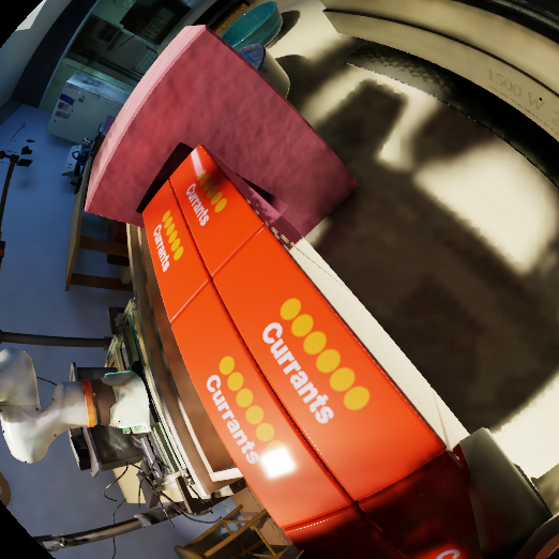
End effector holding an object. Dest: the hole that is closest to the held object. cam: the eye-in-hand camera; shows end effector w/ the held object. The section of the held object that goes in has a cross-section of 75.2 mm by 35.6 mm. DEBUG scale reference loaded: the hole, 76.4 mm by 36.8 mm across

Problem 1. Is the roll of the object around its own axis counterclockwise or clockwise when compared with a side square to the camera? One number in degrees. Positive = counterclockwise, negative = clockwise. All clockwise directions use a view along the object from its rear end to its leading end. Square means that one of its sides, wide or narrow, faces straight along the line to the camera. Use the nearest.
17

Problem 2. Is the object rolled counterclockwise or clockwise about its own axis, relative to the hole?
clockwise

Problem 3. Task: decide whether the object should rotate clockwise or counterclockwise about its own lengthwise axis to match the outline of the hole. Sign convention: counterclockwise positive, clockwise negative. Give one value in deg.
9

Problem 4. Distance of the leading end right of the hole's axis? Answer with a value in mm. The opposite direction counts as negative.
0.7

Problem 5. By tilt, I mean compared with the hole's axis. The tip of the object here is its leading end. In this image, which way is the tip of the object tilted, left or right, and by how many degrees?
Left, 4 degrees

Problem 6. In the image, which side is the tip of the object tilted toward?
Left

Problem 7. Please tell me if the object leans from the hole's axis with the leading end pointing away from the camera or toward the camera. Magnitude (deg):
away, 4 degrees

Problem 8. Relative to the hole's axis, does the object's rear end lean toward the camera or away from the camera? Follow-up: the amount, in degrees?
toward, 4 degrees

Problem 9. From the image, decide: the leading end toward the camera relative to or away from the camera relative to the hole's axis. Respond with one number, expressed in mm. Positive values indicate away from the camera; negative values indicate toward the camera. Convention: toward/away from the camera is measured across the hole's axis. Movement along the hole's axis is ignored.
-0.6

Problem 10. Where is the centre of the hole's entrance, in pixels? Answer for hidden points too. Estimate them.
(221, 206)

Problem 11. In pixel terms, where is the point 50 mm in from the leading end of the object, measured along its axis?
(283, 298)

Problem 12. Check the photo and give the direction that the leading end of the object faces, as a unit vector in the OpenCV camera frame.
[-0.54, -0.68, 0.49]

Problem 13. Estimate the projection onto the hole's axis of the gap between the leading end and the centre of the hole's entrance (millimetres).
11.3 mm

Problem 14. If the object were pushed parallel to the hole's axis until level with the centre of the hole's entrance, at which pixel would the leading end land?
(222, 205)

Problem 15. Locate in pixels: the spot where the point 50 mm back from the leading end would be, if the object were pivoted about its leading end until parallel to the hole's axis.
(277, 307)
